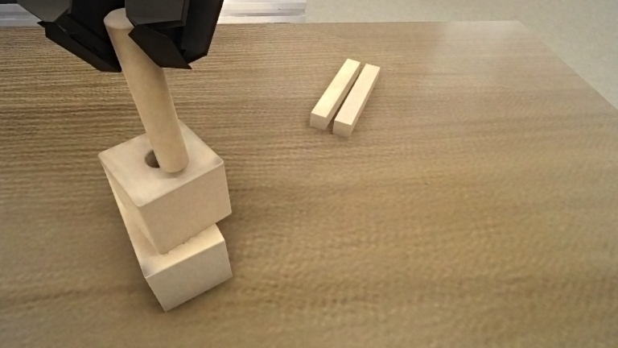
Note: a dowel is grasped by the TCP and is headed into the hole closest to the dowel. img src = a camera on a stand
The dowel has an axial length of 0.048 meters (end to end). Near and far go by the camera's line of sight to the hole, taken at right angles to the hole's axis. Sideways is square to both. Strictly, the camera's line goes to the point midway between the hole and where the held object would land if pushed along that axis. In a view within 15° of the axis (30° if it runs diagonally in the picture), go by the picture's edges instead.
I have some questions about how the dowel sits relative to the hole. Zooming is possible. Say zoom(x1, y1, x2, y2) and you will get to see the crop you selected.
zoom(80, 60, 230, 210)
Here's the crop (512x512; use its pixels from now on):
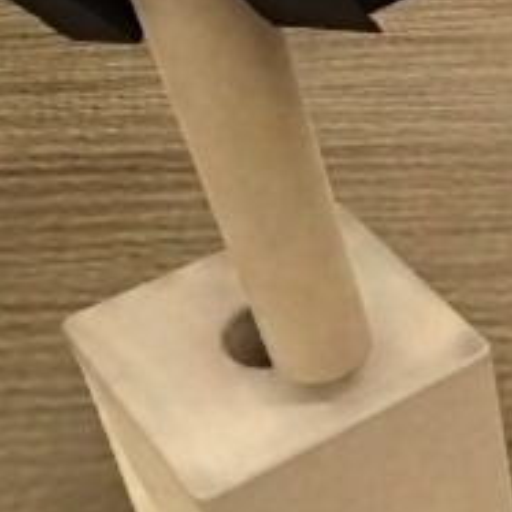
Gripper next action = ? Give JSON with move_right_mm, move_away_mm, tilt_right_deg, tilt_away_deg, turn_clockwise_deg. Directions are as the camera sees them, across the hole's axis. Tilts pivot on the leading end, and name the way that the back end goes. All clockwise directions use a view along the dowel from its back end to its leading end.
{"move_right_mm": -3.7, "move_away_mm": 6.8, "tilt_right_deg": 1, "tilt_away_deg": 1, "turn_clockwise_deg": 0}
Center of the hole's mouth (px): (273, 329)
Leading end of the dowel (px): (323, 349)
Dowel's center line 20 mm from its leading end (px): (267, 183)
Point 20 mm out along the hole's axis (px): (216, 165)
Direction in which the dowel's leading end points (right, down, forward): [-0.05, 0.66, 0.75]
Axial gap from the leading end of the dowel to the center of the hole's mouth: 2 mm
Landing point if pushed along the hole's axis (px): (328, 365)
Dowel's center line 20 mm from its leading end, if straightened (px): (270, 180)
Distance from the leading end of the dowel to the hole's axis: 8 mm
